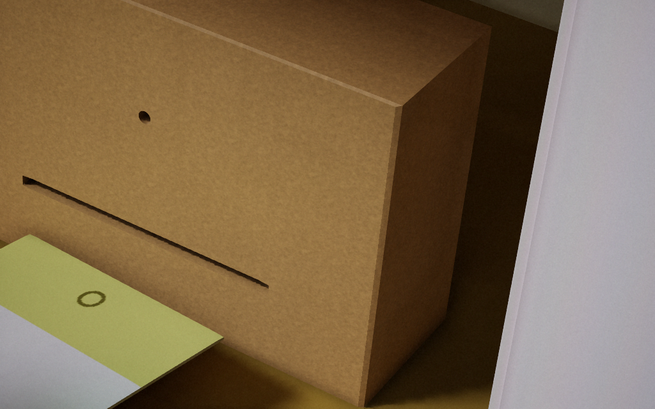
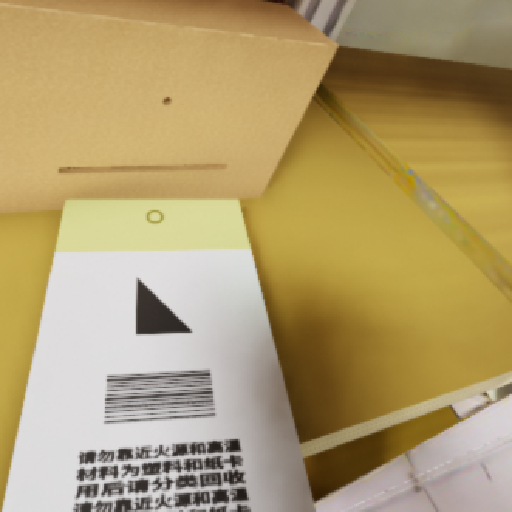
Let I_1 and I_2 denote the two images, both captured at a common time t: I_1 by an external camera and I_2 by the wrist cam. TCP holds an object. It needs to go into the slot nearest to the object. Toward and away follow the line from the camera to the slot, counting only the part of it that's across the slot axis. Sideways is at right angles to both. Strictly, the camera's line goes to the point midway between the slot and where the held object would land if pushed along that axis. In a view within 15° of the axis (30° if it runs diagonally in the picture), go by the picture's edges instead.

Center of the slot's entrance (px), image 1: (141, 233)
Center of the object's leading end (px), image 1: (122, 283)
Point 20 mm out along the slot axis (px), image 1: (93, 272)
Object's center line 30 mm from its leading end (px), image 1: (27, 339)
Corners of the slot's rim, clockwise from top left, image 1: (22, 174), (268, 284), (268, 295), (22, 185)
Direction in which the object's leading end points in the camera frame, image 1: [0.69, -0.42, 0.60]
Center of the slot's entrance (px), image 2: (149, 168)
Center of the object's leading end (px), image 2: (154, 199)
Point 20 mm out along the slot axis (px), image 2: (161, 202)
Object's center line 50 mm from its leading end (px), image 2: (157, 314)
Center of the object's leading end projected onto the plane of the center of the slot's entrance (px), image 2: (149, 183)
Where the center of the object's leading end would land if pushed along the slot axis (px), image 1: (145, 264)
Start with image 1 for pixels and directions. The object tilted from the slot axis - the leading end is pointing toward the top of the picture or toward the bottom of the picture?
Down
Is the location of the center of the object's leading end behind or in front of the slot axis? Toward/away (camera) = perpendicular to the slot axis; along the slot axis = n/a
Behind
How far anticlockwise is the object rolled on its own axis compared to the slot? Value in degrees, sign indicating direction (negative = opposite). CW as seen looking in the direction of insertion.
9
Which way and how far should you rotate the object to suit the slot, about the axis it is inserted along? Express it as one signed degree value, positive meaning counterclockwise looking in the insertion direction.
-9°
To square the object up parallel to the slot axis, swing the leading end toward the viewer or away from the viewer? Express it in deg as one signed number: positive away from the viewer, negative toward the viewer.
9
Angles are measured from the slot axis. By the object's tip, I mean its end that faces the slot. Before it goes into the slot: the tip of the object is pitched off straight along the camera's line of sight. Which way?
Toward the lens
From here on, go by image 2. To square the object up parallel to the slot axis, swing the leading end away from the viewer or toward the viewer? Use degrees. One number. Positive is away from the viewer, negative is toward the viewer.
-3
